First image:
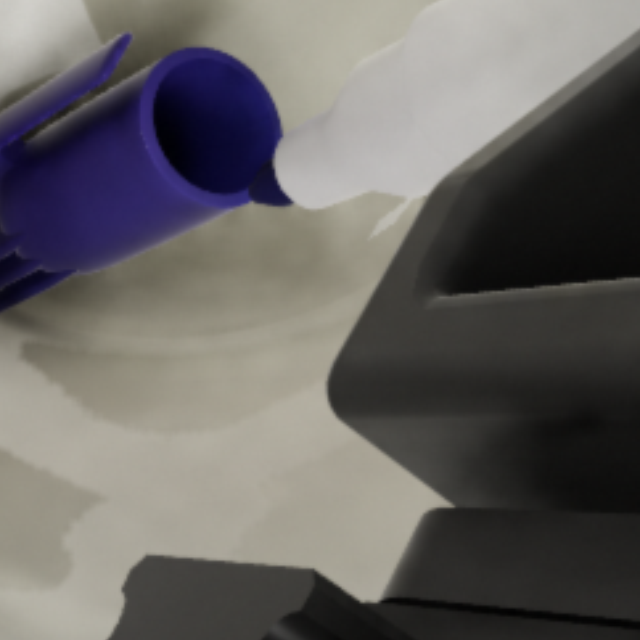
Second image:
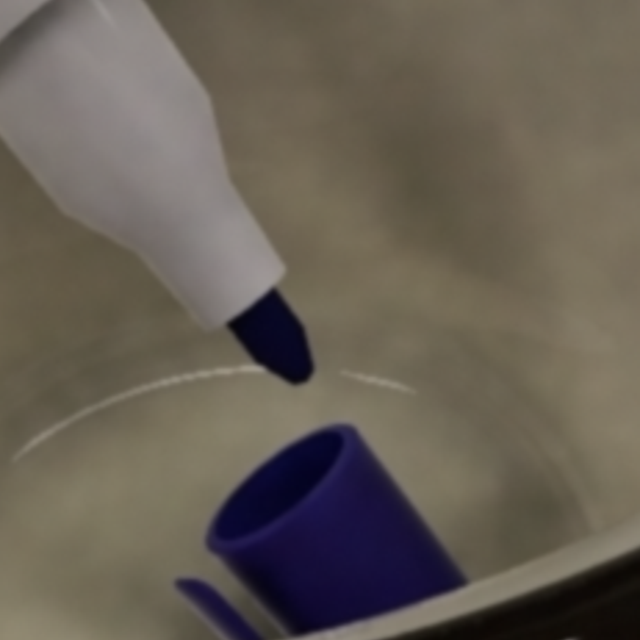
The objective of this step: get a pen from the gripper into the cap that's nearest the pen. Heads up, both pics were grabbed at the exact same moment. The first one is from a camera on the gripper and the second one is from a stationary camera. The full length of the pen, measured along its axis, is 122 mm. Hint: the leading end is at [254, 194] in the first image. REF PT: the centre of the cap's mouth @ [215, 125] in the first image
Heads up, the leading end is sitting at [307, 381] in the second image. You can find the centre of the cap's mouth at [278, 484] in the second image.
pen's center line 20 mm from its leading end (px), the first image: [404, 123]
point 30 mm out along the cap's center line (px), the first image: [428, 11]
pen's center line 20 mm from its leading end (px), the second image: [130, 148]
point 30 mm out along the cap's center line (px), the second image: [22, 173]
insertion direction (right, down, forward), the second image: [0.59, 0.72, 0.37]
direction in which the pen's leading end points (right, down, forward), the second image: [0.58, 0.73, 0.36]
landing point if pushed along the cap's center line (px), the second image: [359, 449]
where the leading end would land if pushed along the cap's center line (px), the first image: [209, 216]

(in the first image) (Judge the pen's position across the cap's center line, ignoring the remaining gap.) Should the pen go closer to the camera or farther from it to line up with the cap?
Farther

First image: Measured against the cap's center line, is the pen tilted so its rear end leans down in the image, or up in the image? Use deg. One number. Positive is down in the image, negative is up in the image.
0
